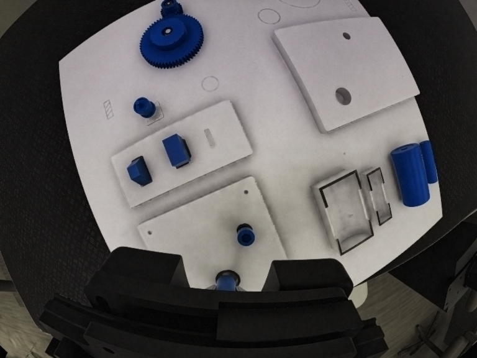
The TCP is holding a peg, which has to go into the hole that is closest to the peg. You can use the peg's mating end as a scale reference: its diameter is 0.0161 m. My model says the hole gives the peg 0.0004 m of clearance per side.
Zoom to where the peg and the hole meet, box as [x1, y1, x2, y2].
[190, 230, 290, 330]
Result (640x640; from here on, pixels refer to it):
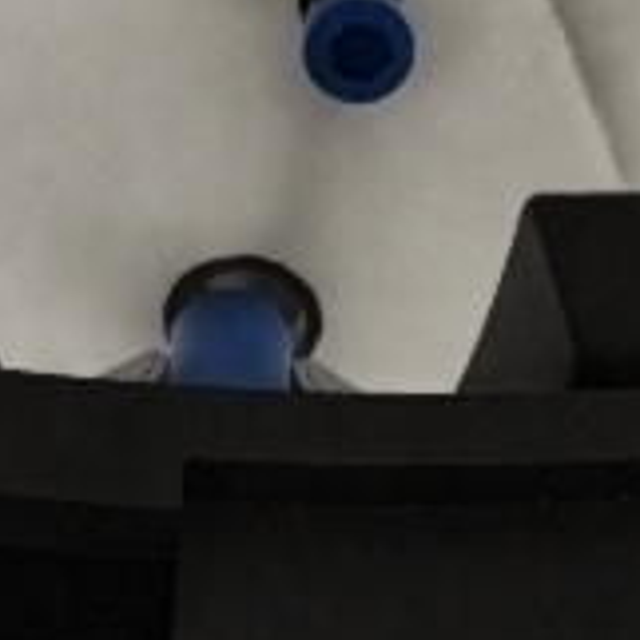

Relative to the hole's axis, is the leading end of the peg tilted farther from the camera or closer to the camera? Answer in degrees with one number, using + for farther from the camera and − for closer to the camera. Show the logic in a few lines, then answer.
If it were straight, the peg would be seen about 32° from end-on
It's seen about 22° from end-on
Its rear end leans 32 - 22 = 10° closer to the camera, so its leading end points farther from the camera
Final answer: +10

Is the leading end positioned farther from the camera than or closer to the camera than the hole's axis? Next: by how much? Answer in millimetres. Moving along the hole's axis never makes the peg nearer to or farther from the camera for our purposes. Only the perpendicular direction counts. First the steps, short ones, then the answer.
Leading end at (230, 341), hole at (243, 323)
Gap along the axis ≈ 4.7 mm
Pushed straight in, it lands at (231, 324)
Its miss has a component of 1.2 px farther from the camera
Scale that way ≈ 5.99 px/mm
Offset = 1.2 / 5.99 = 0.2 mm
Final answer: farther, 0.2 mm
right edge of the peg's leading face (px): (290, 344)
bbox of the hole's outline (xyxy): [181, 271, 305, 373]
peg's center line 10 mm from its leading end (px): (229, 368)
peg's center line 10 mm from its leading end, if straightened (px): (228, 380)
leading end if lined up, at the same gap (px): (243, 340)
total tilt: 10 degrees
